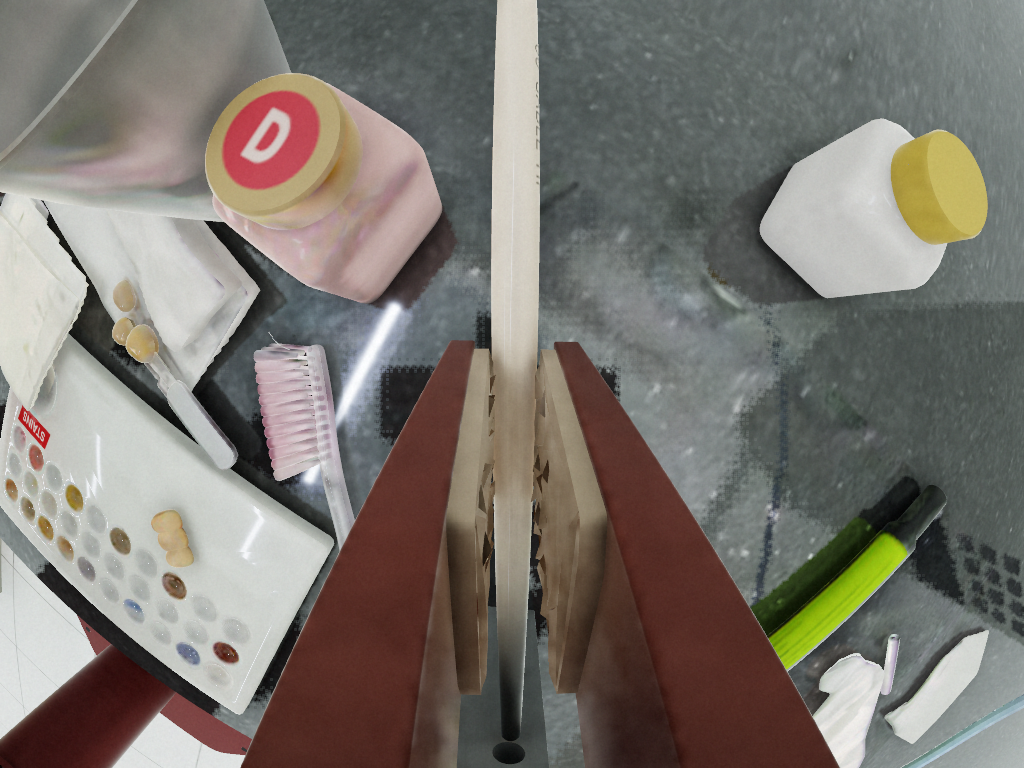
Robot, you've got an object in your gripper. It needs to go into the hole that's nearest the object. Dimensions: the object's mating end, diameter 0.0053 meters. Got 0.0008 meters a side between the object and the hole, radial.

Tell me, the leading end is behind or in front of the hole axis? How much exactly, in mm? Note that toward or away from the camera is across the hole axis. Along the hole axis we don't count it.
behind, 4.7 mm

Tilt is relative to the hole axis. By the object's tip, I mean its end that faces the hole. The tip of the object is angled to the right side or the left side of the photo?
It is angled to the right side.

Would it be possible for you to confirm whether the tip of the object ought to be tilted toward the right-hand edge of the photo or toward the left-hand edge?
It ought to be tilted toward the left-hand edge.

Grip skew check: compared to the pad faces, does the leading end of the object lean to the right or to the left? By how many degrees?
0 deg

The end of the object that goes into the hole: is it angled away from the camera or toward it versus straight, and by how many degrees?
Away from the camera, 9°

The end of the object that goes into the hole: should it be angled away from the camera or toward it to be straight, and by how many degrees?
Toward the camera, 9°

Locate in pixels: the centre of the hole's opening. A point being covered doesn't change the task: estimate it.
[508, 752]

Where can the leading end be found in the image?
[510, 737]

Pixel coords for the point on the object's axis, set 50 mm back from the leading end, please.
[512, 553]

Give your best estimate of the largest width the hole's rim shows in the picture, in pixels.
33 px

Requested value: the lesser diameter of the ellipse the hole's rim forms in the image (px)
22 px

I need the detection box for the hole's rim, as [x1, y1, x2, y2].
[492, 741, 525, 764]

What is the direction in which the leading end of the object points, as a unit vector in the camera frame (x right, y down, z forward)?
[-0.01, 0.97, 0.23]

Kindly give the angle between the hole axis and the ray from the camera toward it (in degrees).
43 deg

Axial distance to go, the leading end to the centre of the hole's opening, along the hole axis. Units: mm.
0.3 mm

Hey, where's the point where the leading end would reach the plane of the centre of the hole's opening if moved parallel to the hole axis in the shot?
[510, 738]
